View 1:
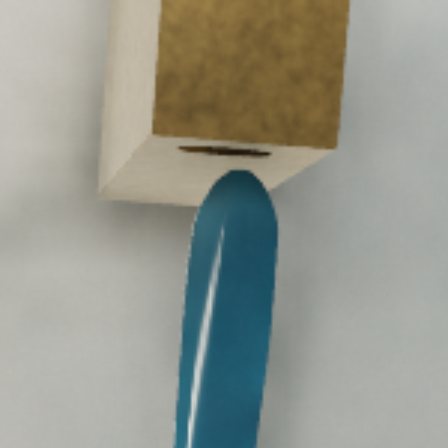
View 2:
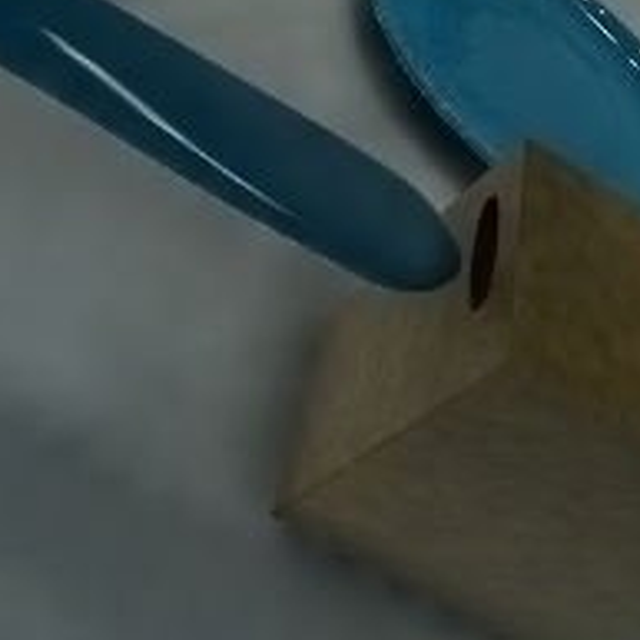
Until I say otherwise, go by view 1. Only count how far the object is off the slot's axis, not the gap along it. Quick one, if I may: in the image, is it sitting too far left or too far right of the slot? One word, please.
right
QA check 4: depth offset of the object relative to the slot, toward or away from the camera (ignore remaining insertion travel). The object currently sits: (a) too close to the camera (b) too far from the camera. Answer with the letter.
b
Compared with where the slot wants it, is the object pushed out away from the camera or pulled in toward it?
Pushed out
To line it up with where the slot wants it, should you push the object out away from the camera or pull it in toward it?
Pull in
